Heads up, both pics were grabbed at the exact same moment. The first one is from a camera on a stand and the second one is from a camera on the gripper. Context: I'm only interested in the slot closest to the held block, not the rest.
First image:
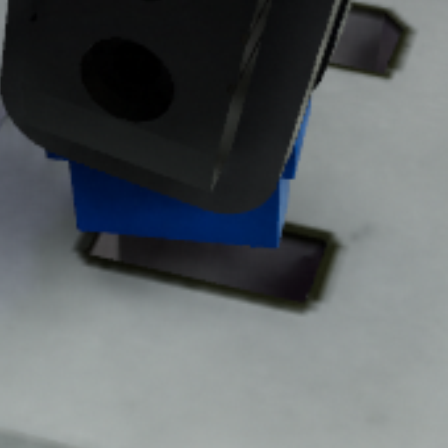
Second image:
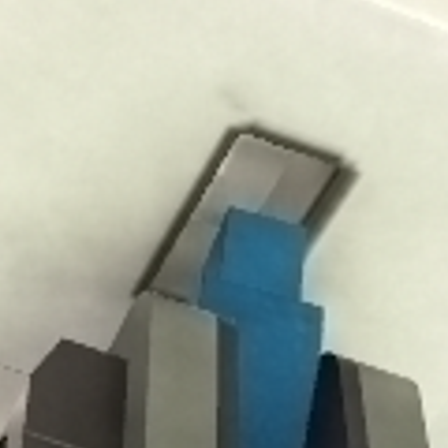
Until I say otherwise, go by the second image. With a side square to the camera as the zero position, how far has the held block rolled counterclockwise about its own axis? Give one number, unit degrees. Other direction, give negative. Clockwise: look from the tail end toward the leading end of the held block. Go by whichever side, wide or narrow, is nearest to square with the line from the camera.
-12

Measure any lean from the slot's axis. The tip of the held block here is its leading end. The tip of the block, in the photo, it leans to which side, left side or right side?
right

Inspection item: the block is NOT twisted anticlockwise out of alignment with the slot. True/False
False

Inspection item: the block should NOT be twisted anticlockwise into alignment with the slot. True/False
True

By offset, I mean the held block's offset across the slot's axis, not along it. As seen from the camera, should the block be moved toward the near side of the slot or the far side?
near

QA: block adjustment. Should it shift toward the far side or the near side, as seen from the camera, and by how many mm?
Near side, 2 mm

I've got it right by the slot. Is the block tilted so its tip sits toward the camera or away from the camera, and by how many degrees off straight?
Tip toward the camera, 3°

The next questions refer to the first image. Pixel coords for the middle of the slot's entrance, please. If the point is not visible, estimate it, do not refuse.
(207, 245)

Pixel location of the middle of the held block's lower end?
(184, 216)

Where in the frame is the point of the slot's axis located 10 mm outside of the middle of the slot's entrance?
(211, 158)

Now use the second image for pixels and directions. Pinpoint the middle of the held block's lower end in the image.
(236, 286)

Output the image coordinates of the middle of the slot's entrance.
(239, 235)

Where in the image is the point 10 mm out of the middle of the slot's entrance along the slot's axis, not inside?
(234, 327)

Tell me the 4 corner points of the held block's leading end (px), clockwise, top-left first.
(228, 204), (308, 224), (244, 360), (170, 342)

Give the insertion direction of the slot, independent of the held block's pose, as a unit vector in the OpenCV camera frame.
[0.03, -0.75, 0.66]

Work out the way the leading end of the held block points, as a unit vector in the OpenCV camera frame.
[0.07, -0.77, 0.63]

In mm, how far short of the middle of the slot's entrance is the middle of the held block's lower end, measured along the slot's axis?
4 mm

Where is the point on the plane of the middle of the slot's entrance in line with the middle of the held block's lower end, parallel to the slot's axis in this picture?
(238, 254)

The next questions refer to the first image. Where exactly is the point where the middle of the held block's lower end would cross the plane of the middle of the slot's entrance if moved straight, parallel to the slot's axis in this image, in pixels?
(183, 246)
